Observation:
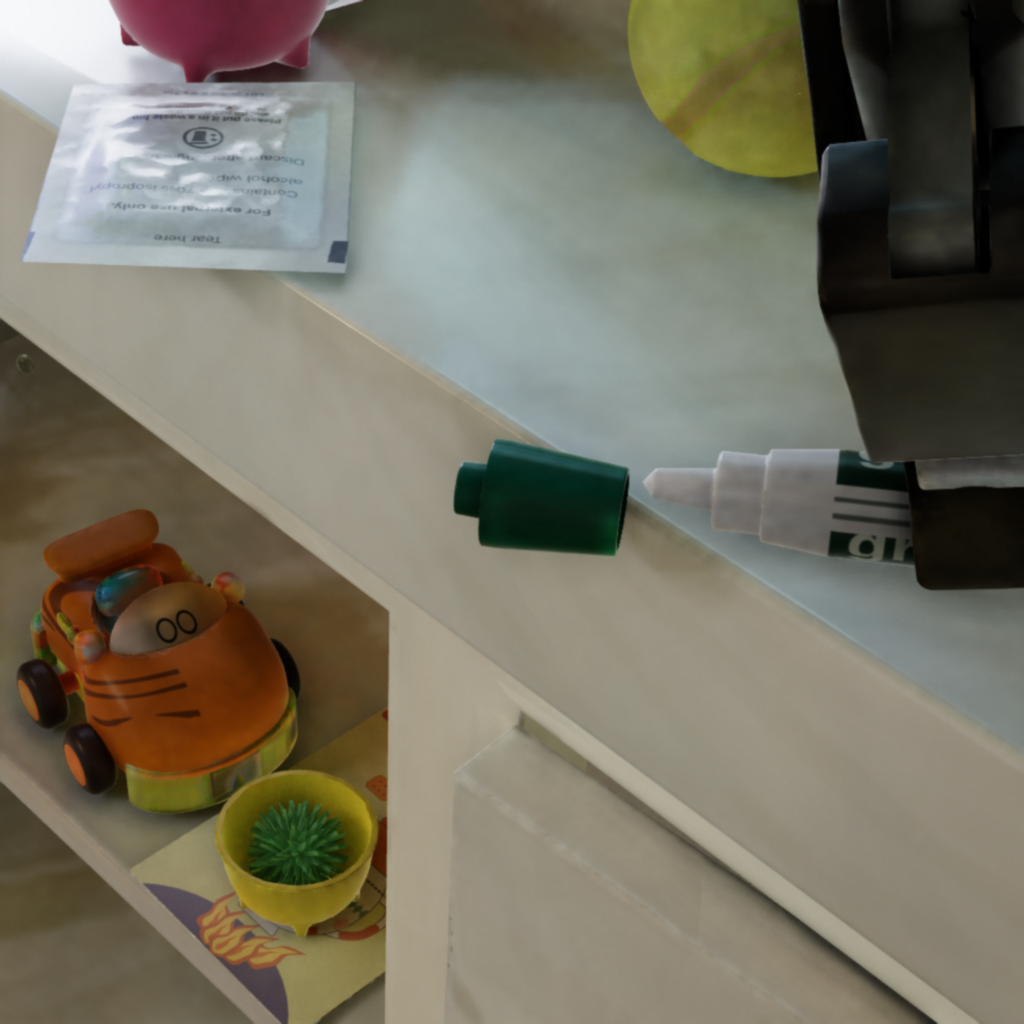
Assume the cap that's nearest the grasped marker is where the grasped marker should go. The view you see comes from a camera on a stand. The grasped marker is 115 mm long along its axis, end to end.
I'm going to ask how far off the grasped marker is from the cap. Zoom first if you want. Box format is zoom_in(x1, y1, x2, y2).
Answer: zoom_in(520, 290, 820, 590)
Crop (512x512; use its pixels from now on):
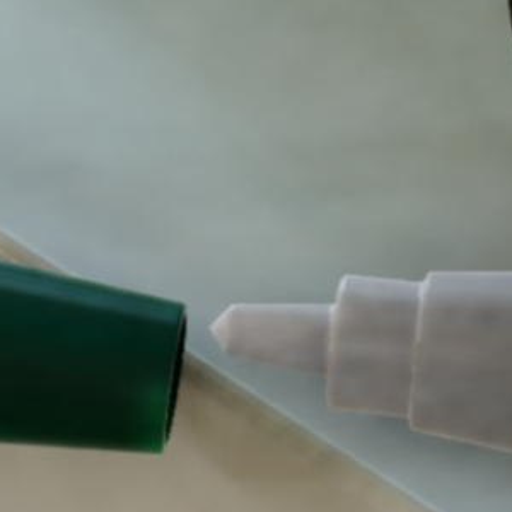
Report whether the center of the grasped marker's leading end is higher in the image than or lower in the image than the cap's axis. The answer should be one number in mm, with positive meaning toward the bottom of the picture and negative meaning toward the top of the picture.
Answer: -5
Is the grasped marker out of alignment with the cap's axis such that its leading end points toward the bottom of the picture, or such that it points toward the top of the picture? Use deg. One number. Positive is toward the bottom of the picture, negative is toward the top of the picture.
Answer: 2.2
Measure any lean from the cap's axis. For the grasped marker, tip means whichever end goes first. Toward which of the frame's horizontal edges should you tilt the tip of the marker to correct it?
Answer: Toward the top edge
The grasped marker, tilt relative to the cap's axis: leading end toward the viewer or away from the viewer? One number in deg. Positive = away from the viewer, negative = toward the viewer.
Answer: 2.0
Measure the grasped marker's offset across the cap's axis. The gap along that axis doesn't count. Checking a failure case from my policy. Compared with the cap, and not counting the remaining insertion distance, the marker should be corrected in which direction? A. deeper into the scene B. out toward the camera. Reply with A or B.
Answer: A
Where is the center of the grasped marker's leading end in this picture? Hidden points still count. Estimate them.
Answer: [209, 327]
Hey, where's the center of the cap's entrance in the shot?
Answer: [175, 379]
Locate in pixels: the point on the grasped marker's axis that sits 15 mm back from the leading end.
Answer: [365, 344]
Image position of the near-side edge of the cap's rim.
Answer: [171, 379]
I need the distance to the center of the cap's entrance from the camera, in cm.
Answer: 33.4 cm
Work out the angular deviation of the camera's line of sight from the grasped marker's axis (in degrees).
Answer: 84.8°
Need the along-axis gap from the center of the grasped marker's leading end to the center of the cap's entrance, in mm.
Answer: 3 mm
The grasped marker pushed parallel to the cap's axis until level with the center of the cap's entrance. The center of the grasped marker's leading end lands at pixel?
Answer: [178, 322]
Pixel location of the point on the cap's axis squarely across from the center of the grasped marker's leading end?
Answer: [205, 383]
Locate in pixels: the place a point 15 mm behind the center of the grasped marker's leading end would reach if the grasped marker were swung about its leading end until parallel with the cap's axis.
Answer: [364, 351]
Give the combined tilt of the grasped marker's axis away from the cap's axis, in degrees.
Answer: 3.0°
